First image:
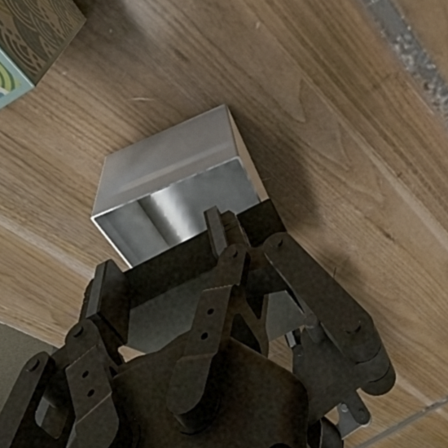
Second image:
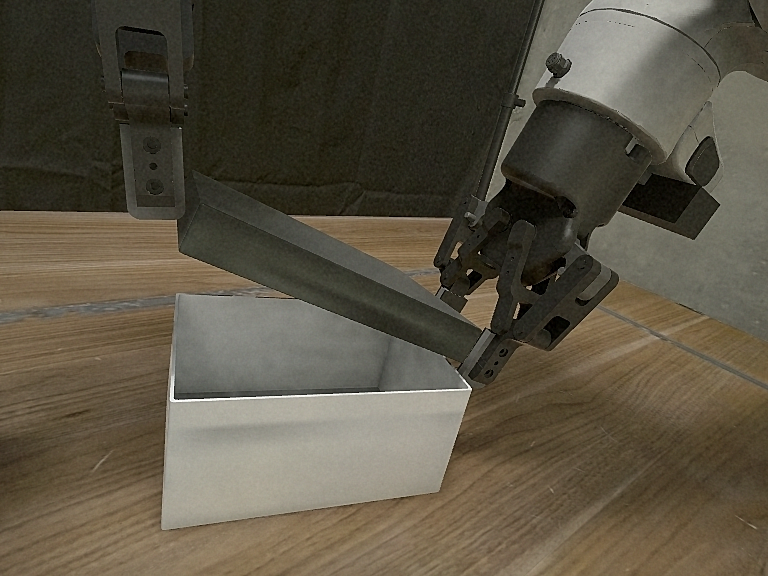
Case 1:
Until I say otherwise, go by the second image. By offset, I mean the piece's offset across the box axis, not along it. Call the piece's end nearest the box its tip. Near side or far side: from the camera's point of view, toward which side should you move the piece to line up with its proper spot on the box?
Near side
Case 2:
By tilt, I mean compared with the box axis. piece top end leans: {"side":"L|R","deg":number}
{"side":"R","deg":17}
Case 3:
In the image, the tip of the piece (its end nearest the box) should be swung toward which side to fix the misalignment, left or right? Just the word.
right
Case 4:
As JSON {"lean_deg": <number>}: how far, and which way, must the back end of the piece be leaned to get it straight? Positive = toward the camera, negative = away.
{"lean_deg": 12}
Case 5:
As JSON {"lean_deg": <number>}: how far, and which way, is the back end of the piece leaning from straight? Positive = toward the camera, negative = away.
{"lean_deg": -12}
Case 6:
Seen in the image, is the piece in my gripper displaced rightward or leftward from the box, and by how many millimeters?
Leftward, 7.3 mm
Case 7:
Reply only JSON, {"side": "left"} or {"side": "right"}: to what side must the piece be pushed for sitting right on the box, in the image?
{"side": "right"}
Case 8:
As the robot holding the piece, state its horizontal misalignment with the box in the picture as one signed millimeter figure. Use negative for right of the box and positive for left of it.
+7.3 mm
